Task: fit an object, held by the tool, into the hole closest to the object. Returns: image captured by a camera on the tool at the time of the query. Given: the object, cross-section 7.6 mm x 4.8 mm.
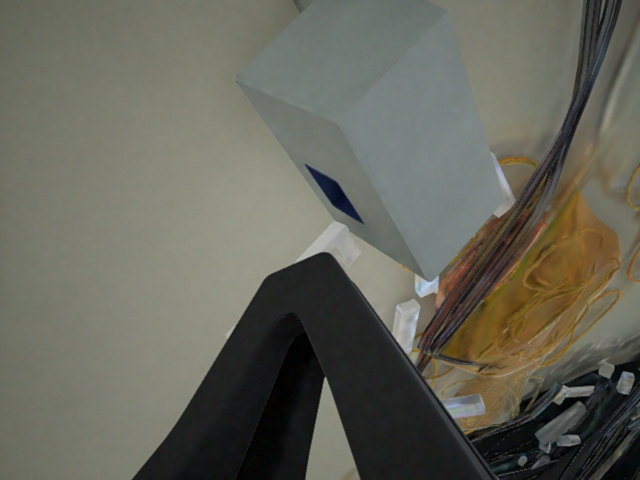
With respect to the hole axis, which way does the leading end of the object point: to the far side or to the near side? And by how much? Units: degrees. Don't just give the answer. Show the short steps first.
Leading end at (350, 235)
10 mm back along its center line: (316, 271)
If it were straight, that would be at (316, 271)
The difference has a component of 0.1 px to the near side
At about 0.54 px/mm, that's 0.1 / 0.54 = 0.2 mm
Its back end leans asin(0.2 / 10) = 1° that way, so its leading end points to the far side
So: far side, 1 deg

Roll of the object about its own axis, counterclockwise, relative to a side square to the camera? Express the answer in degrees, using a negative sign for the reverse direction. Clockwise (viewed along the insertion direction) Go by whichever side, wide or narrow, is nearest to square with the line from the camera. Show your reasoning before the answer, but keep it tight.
Across its leading end, its midline runs from (339, 222) to (360, 247)
Square to the camera, that would run from (336, 222) to (364, 248)
So it's rolled about 31° clockwise
So: -31

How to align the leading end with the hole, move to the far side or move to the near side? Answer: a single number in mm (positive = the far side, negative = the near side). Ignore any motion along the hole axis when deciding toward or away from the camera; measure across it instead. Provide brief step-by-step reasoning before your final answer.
Leading end at (350, 235), hole at (334, 194)
Gap along the axis ≈ 2.6 mm
Pushed straight in, it lands at (358, 226)
Its miss has a component of 6.1 px to the far side
Scale that way ≈ 1.14 px/mm
Offset = 6.1 / 1.14 = 5.4 mm
So: -5.4

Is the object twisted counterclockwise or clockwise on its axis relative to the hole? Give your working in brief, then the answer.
Across its leading end, its midline runs from (339, 222) to (360, 247)
Matched to the hole, that would run from (342, 223) to (357, 245)
So it's rolled about 16° counterclockwise
So: counterclockwise
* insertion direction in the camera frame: [0.68, -0.72, 0.15]
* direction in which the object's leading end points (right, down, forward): [0.68, -0.71, 0.17]
